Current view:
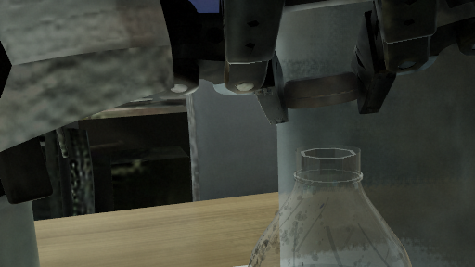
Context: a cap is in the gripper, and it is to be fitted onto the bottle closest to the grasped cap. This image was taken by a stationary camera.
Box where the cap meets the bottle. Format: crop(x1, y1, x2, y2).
crop(220, 70, 370, 220)
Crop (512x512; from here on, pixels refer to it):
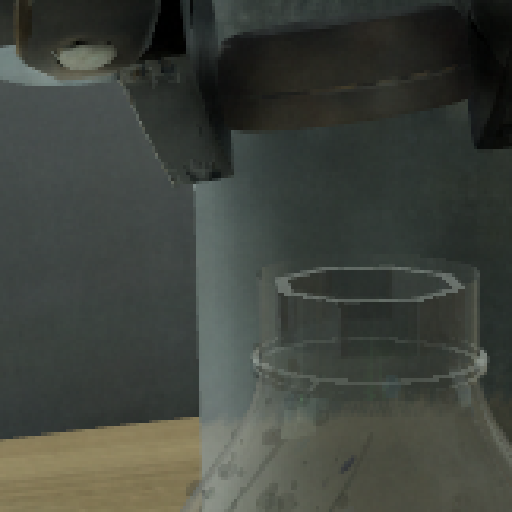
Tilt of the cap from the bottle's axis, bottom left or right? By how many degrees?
right, 7°
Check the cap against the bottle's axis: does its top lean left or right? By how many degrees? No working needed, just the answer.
left, 7°
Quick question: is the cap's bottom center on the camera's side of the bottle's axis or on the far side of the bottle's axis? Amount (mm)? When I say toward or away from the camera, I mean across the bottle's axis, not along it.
camera's side, 2 mm
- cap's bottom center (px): [348, 110]
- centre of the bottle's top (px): [367, 283]
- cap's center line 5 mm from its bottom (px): [342, 64]
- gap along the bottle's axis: 19 mm
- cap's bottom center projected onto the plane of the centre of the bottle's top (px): [350, 287]
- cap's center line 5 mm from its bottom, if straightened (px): [347, 63]
